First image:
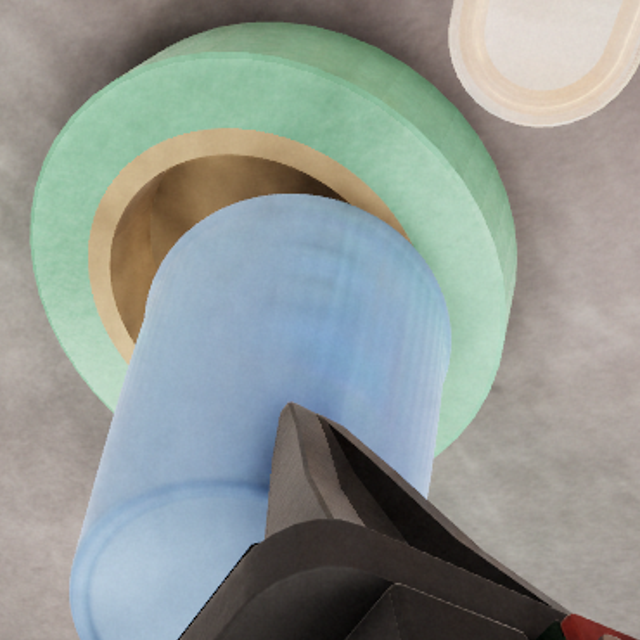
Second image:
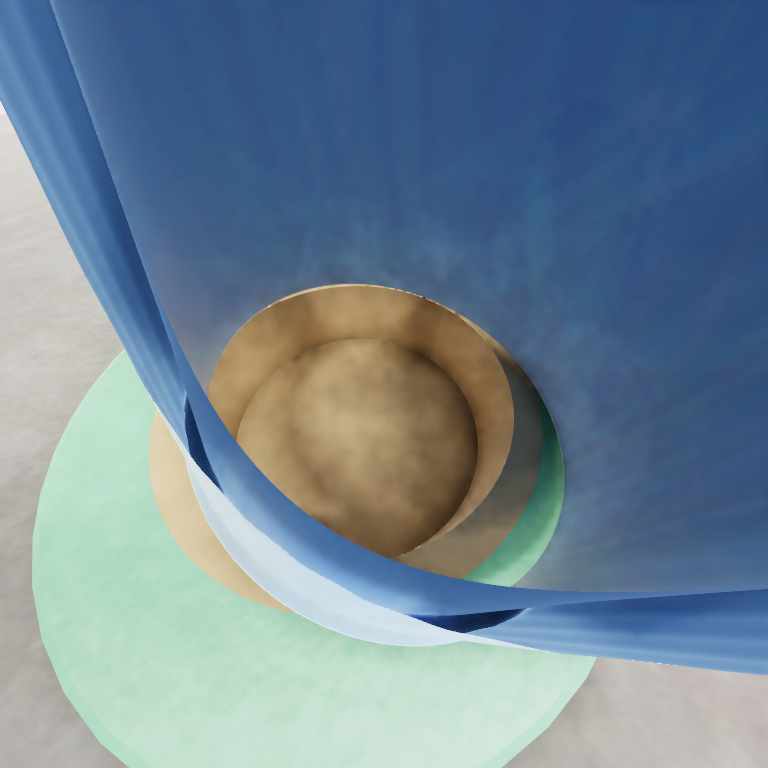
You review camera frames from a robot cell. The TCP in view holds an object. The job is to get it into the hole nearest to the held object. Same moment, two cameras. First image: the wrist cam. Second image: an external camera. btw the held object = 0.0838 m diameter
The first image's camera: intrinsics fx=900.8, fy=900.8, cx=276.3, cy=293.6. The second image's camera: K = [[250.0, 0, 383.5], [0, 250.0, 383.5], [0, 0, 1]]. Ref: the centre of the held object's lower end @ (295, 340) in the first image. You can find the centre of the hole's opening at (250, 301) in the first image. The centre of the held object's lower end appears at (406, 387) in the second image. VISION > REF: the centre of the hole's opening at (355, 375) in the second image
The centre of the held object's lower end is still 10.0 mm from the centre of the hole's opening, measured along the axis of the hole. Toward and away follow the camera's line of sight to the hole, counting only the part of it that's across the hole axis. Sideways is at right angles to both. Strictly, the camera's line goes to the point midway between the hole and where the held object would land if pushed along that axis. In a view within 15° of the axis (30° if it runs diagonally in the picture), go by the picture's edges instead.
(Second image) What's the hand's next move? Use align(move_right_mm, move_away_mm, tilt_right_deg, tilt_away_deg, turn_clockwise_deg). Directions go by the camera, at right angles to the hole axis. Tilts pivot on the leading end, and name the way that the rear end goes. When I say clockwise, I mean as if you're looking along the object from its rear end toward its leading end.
align(-13.2, 10.6, -13, -1, 0)
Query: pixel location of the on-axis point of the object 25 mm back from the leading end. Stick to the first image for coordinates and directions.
(285, 384)
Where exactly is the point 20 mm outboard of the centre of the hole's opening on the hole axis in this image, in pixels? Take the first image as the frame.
(225, 337)
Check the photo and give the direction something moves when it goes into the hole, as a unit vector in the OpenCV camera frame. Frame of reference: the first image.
[0.31, -0.48, 0.82]
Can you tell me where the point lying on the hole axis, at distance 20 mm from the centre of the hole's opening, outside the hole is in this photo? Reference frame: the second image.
(351, 320)
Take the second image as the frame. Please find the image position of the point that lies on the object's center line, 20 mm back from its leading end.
(445, 320)
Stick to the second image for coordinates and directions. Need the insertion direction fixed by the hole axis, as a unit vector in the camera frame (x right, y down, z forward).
[-0.04, 0.58, 0.81]
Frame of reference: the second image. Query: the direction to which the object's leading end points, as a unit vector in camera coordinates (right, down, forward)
[-0.26, 0.58, 0.77]
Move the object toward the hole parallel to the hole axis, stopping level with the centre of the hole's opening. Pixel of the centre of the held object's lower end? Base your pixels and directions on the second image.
(402, 408)
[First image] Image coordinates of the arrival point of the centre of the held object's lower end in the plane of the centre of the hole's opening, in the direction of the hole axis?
(305, 322)
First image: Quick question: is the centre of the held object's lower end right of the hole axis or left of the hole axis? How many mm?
right, 16 mm
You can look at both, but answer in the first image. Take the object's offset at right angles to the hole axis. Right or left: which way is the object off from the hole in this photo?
It's off to the right.
